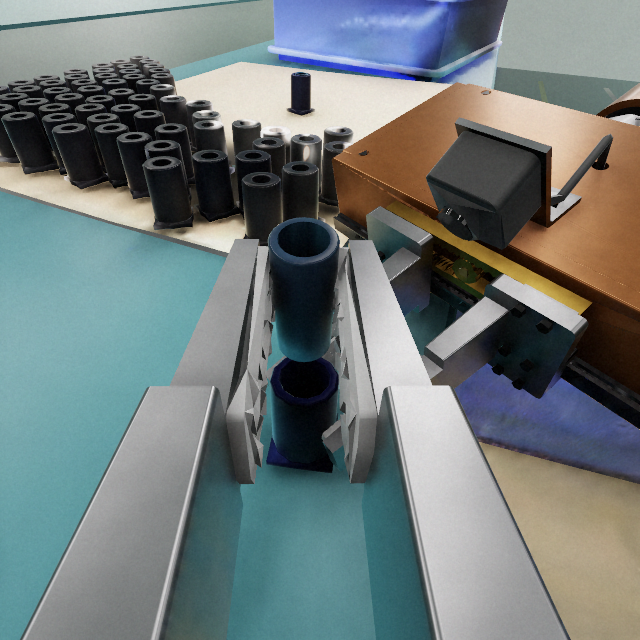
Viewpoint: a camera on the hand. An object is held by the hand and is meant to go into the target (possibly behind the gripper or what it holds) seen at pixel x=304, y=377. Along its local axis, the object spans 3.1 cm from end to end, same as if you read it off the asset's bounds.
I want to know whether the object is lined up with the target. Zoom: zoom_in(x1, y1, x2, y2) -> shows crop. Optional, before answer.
zoom_in(90, 130, 410, 450)
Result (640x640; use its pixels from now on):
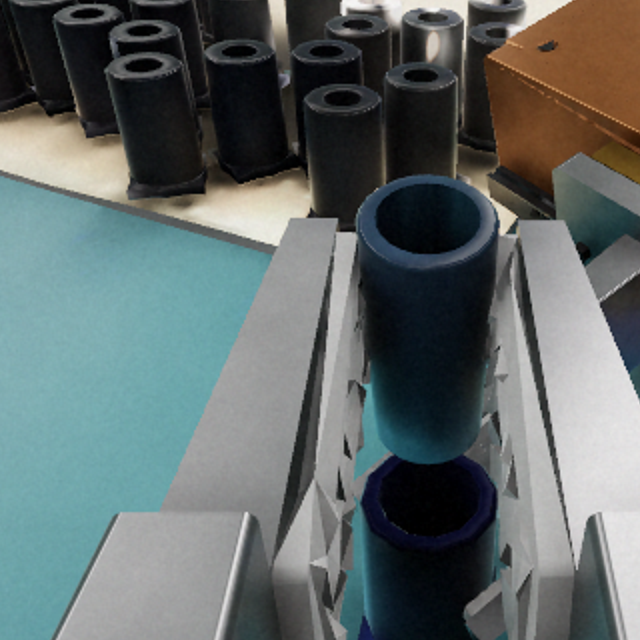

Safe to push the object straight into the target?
Not yet. Swing the object's tail end 11° further from the camera, pivoting on its bottom. Move the object 4.1 mm further from the camera. Then slide it straight in.

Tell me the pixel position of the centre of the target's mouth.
[429, 494]

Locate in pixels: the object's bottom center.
[428, 420]

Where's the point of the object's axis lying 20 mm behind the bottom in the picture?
[428, 304]

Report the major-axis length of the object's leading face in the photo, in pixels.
107 px

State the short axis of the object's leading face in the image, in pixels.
88 px

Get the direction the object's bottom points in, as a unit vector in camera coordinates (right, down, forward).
[-0.03, 0.61, 0.79]

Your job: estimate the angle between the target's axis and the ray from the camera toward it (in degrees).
40°

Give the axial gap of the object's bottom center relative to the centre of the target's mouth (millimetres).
18.3 mm

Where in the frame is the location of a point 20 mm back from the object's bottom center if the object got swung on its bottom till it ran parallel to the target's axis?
[430, 279]
